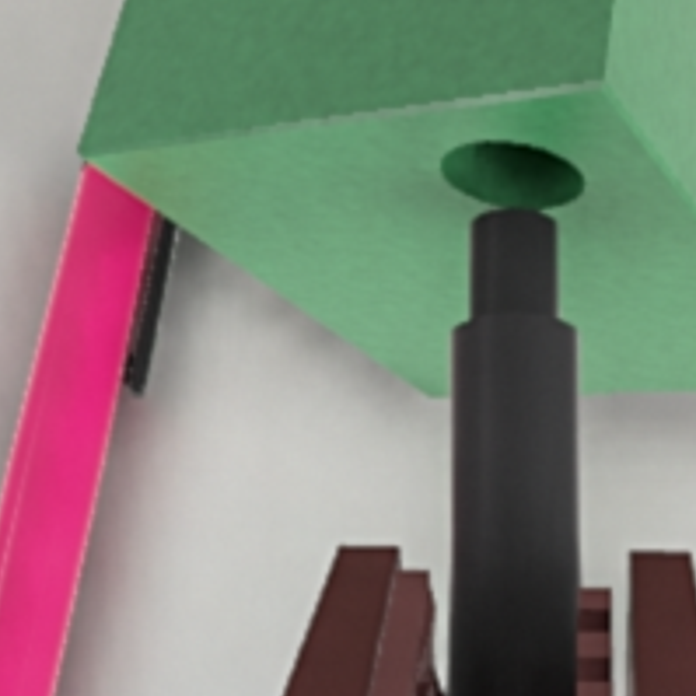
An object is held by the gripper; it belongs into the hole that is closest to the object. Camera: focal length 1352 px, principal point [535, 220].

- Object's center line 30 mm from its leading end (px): [516, 624]
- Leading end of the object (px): [513, 226]
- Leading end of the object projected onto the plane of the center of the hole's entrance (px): [519, 190]
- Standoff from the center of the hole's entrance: 0.0031 m
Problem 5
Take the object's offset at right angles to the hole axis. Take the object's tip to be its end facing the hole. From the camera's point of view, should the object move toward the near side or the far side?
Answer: Toward the near side.
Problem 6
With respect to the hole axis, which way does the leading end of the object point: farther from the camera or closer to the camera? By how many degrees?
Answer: Closer, 0.5 deg
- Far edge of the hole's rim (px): [507, 208]
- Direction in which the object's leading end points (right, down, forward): [-0.01, -0.91, 0.41]
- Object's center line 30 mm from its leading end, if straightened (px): [453, 619]
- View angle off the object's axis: 65.8 deg
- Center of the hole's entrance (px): [512, 176]
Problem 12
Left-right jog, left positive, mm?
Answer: 0.7 mm
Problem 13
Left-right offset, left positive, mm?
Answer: -0.7 mm
